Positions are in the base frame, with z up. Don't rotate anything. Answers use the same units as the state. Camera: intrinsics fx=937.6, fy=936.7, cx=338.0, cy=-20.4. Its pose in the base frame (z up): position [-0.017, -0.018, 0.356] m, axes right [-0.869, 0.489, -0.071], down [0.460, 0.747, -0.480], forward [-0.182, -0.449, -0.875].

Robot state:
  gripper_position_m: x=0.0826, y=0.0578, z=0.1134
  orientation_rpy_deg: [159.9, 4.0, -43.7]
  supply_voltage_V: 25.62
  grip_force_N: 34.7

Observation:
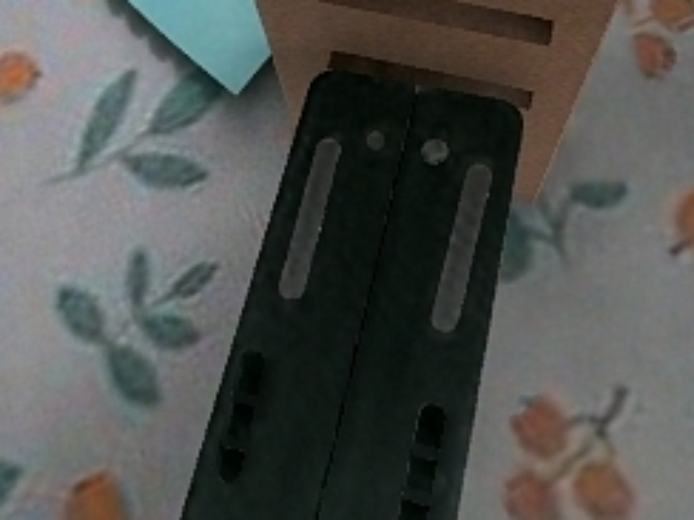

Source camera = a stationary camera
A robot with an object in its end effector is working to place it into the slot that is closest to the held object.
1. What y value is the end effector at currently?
0.0578
